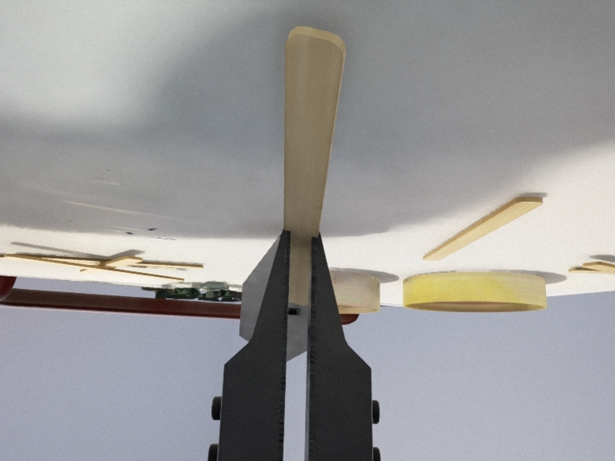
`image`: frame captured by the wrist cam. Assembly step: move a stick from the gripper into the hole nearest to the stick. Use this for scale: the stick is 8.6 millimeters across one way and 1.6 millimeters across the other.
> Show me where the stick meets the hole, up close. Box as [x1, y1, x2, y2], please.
[250, 230, 350, 330]
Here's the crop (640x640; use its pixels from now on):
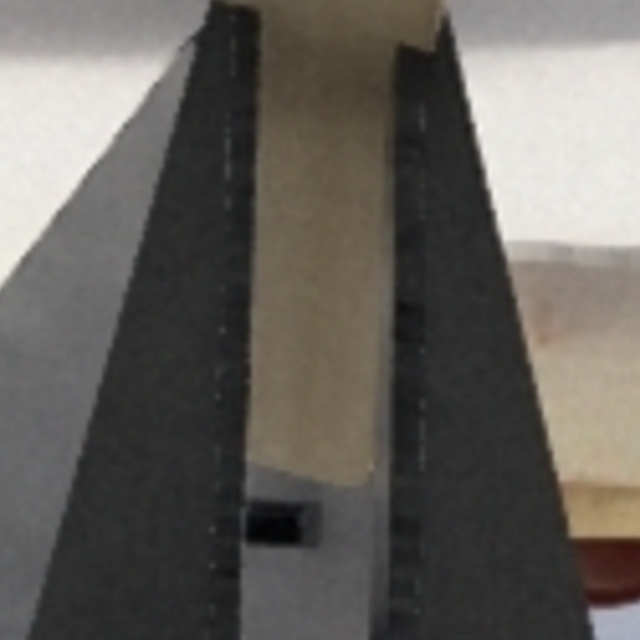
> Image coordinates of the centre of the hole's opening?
[226, 521]
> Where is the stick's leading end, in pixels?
[293, 458]
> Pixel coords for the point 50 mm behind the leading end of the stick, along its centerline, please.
[326, 40]
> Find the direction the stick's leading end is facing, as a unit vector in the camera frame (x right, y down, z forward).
[-0.05, 0.46, 0.89]
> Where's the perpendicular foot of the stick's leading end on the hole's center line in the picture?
[224, 491]
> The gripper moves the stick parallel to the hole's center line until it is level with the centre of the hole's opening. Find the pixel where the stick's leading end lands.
[286, 492]
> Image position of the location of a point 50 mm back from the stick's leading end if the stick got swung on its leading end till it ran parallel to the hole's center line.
[315, 349]
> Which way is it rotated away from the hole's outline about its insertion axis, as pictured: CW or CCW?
CW
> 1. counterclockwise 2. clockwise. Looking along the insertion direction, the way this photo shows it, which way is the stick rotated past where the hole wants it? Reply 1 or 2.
2
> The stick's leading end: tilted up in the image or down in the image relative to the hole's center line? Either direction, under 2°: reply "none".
Down
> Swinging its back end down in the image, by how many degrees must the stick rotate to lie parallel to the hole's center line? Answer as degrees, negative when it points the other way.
14
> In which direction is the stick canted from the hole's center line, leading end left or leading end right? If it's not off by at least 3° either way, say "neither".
neither
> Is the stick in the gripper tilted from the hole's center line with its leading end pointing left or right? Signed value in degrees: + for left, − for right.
0
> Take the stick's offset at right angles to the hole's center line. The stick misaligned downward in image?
No
